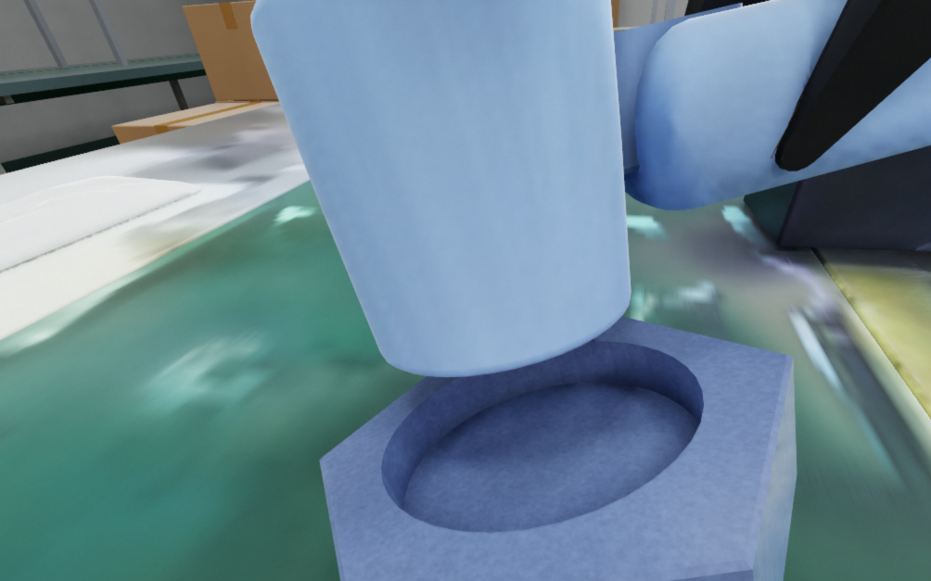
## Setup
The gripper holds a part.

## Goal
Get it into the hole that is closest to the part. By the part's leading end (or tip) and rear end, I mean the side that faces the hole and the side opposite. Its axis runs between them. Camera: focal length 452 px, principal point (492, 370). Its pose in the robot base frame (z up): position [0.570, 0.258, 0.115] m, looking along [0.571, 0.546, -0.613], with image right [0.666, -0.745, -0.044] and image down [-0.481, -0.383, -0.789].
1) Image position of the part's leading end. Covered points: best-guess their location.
(502, 317)
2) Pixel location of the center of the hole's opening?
(531, 411)
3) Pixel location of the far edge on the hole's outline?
(513, 354)
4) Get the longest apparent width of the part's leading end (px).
255
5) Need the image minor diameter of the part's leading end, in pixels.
89
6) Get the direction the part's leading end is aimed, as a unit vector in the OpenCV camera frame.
[0.22, 0.87, 0.44]
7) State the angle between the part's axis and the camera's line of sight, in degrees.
70
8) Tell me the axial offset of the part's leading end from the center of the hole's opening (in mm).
12.4
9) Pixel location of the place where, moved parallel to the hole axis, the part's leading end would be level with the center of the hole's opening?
(518, 369)
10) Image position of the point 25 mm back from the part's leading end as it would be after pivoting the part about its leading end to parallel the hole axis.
(465, 195)
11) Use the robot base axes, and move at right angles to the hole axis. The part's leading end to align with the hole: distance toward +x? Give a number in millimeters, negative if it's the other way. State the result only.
-13.1
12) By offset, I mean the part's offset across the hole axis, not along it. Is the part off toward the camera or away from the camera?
away from the camera
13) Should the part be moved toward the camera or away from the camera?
toward the camera
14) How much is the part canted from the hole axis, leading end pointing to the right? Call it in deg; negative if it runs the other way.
-4
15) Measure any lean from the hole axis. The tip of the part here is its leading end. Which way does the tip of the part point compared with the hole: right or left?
Left
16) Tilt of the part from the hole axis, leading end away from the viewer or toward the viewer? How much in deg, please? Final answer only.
3 degrees away
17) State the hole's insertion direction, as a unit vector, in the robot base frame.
[0.00, -0.34, -0.94]
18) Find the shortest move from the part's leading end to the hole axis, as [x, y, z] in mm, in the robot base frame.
[-13.1, -13.7, 4.9]
